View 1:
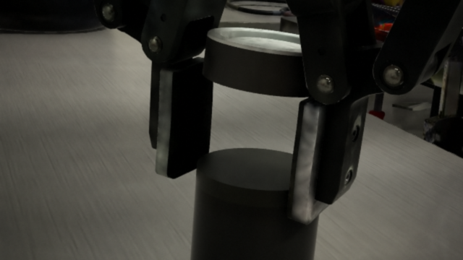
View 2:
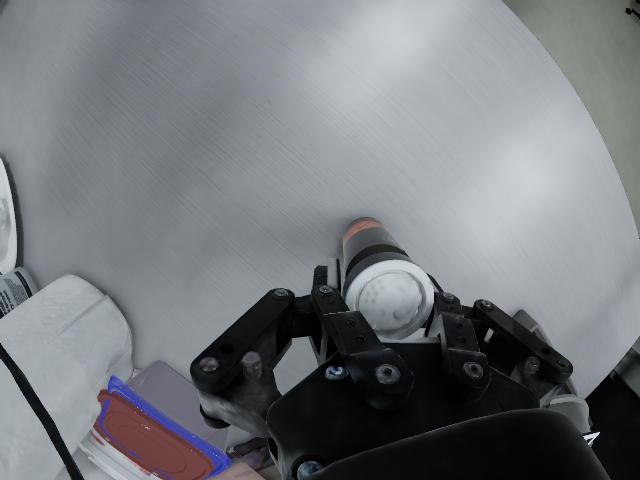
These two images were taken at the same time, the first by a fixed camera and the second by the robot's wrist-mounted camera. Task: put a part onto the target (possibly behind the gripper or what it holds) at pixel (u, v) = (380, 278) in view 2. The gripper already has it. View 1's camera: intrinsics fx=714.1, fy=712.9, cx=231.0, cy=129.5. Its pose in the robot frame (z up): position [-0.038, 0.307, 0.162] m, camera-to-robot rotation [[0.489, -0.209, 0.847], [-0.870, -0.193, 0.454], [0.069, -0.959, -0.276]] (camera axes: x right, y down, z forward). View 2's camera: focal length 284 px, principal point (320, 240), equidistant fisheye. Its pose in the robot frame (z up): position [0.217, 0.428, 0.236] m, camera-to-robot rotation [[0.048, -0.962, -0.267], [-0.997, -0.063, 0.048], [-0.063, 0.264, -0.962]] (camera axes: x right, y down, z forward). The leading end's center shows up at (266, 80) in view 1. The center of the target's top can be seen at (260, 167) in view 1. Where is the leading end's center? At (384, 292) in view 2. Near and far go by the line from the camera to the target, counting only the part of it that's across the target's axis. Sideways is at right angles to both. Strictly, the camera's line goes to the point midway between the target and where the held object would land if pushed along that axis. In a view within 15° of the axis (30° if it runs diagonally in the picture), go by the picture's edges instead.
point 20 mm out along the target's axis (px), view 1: (265, 106)
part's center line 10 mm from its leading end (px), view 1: (271, 48)
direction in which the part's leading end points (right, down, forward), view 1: [-0.12, 0.95, 0.28]
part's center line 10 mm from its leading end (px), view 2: (389, 302)
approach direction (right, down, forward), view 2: [0.06, -0.26, 0.96]
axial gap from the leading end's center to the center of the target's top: 27.2 mm
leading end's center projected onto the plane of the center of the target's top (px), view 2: (377, 271)
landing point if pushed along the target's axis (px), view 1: (259, 162)

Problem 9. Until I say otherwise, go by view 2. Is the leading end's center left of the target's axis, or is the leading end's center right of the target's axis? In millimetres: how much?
left, 0.4 mm

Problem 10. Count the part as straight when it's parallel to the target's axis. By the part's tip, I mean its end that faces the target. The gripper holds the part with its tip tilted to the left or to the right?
The tip is tilted to the left.

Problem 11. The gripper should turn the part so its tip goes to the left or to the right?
So the tip goes to the right.

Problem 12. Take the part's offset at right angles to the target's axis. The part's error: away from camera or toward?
Toward the camera.

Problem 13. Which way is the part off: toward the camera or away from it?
Toward the camera, 4.5 mm.
